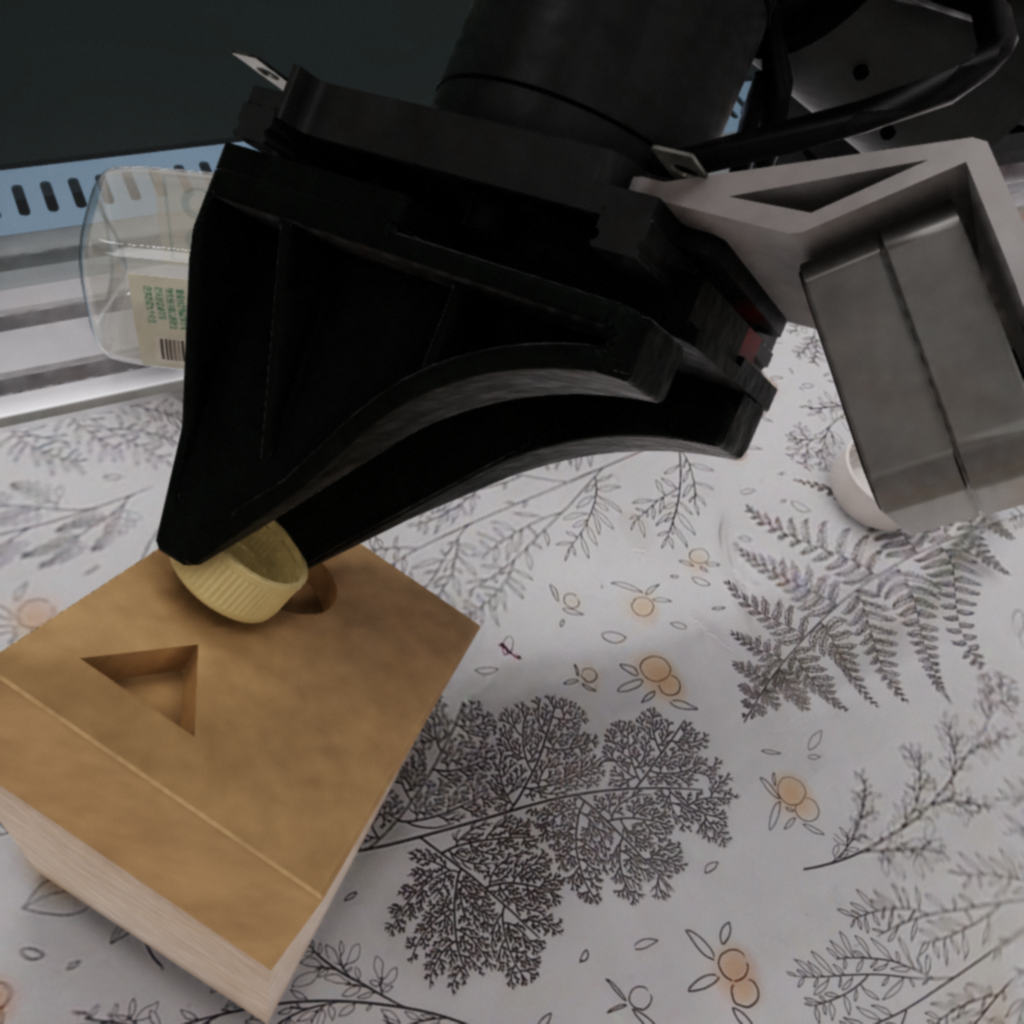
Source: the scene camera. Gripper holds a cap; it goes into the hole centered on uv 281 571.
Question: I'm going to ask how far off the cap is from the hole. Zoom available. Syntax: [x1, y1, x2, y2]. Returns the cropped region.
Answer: [0, 390, 510, 900]
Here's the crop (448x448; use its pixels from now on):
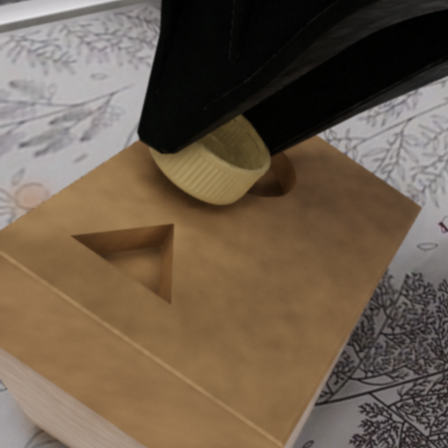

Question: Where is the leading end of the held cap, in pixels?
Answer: (194, 165)

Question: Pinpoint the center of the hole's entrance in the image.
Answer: (247, 159)

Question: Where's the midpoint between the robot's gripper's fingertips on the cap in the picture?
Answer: (222, 164)

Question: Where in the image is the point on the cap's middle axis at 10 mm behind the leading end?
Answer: (216, 140)

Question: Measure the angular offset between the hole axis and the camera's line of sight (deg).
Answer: 58 deg

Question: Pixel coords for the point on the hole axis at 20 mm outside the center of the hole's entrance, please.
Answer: (277, 108)

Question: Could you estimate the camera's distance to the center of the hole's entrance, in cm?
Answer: 26.9 cm

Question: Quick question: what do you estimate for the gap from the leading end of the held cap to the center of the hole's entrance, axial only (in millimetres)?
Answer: 4.9 mm

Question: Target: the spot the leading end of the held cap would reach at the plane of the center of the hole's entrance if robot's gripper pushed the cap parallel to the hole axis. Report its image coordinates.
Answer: (186, 179)

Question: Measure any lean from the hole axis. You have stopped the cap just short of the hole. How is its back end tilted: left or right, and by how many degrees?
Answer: Right, 11°

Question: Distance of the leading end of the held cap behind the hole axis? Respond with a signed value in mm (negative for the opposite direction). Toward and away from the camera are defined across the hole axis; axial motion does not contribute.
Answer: -22.9

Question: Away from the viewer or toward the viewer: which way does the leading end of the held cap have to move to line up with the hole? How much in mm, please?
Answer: away, 22.9 mm

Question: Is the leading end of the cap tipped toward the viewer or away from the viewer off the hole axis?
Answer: toward

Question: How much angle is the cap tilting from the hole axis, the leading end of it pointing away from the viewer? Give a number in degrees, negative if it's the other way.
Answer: -5
